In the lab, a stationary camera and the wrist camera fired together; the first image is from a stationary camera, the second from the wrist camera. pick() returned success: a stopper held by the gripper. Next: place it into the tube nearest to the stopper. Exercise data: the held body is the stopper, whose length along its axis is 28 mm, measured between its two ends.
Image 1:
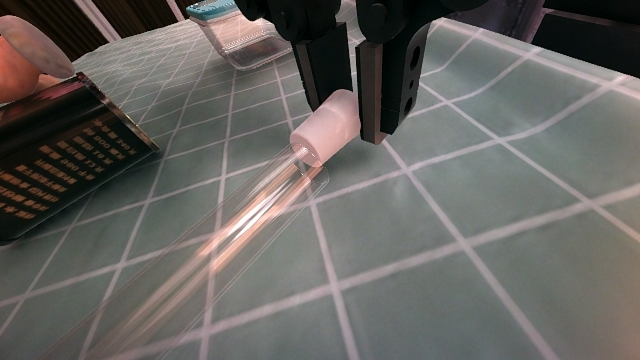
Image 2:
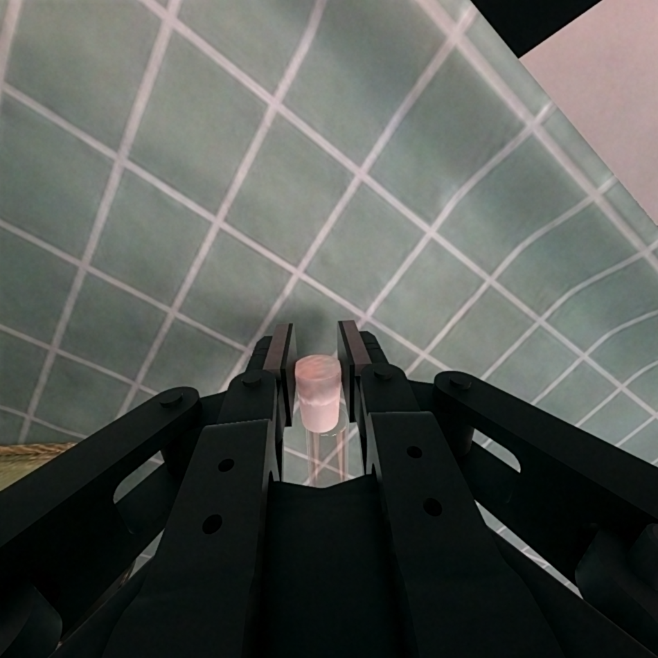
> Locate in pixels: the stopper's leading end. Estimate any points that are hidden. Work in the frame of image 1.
x=304, y=151
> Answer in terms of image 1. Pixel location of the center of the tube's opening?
x=308, y=164
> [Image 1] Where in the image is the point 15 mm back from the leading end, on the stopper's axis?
x=329, y=128
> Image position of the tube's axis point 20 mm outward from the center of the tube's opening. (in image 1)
x=341, y=133
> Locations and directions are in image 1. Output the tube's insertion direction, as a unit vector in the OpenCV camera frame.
[-0.64, 0.66, -0.40]
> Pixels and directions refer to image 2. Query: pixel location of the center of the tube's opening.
x=327, y=419
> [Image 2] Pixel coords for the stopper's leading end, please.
x=320, y=420
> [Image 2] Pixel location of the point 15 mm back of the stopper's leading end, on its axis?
x=319, y=392
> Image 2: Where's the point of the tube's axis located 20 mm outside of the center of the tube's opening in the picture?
x=325, y=382
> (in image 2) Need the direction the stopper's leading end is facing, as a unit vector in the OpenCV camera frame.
[0.02, 0.91, 0.41]
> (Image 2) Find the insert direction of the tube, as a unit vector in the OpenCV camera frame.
[0.02, 0.91, 0.41]
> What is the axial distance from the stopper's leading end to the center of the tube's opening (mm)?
2.3
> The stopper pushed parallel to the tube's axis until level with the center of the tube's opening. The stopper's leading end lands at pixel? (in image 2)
x=320, y=424
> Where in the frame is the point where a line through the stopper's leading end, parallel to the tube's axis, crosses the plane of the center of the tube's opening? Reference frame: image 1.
x=300, y=155
